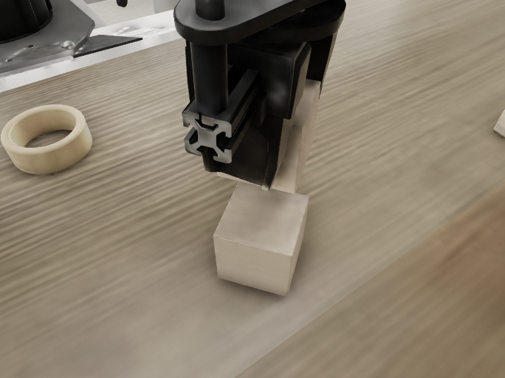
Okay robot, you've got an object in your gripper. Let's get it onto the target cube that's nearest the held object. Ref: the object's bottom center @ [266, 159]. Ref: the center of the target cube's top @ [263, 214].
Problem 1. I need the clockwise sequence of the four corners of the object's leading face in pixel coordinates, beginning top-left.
[243, 129], [312, 143], [294, 194], [217, 176]

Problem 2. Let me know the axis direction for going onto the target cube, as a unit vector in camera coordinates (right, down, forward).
[0.00, 0.68, 0.73]

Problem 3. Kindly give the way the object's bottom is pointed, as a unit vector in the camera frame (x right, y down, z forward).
[0.00, 0.69, 0.72]

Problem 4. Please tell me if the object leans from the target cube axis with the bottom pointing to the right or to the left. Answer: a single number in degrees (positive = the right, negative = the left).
0

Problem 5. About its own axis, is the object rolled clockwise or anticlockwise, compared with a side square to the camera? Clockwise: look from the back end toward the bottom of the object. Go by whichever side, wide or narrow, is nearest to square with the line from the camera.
clockwise

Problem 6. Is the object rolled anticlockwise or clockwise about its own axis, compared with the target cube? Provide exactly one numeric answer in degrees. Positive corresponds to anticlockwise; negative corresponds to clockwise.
-1

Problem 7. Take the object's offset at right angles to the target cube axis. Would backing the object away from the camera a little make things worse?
Yes

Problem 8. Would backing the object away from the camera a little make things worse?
Yes
